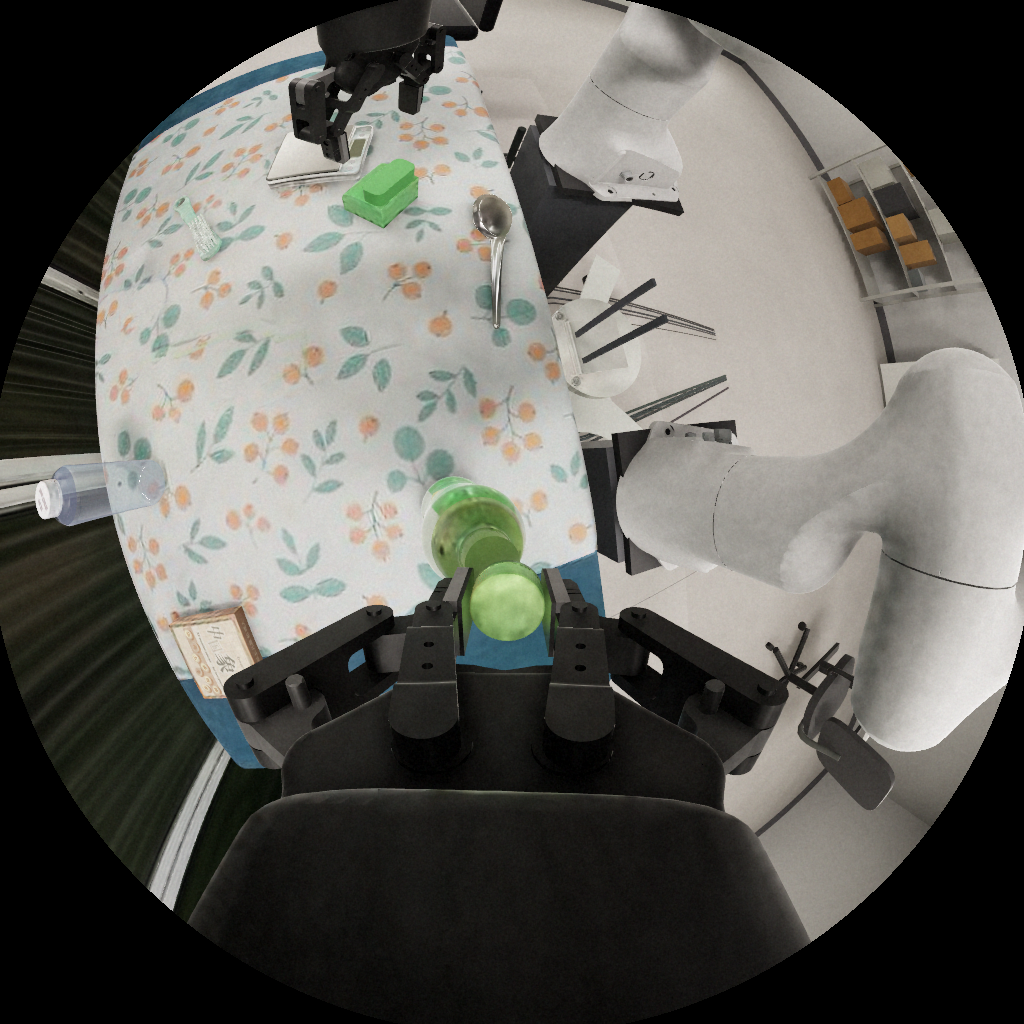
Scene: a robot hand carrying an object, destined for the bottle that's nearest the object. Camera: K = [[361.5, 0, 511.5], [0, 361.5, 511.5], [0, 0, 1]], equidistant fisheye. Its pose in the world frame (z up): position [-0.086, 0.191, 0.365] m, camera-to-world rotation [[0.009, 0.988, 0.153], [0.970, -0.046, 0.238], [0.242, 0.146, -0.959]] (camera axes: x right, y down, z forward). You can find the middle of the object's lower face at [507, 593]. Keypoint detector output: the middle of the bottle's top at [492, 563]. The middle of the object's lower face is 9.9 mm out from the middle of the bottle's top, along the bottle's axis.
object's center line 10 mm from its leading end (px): [507, 602]
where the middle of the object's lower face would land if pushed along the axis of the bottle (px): [502, 585]
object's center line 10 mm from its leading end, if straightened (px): [513, 602]
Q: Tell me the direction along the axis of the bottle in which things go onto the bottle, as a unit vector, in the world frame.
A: [0.00, 0.00, -1.00]
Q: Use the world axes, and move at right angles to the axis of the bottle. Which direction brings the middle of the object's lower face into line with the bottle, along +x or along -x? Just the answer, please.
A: -x
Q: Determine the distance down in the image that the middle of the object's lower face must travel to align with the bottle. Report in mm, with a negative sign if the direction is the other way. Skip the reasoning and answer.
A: -10.9
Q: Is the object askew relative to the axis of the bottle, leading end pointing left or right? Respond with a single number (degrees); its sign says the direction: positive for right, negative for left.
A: +14
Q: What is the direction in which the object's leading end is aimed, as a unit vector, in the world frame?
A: [0.01, 0.25, -0.97]
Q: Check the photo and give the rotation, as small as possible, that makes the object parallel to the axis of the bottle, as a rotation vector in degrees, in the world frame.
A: [-14, 0, 0]
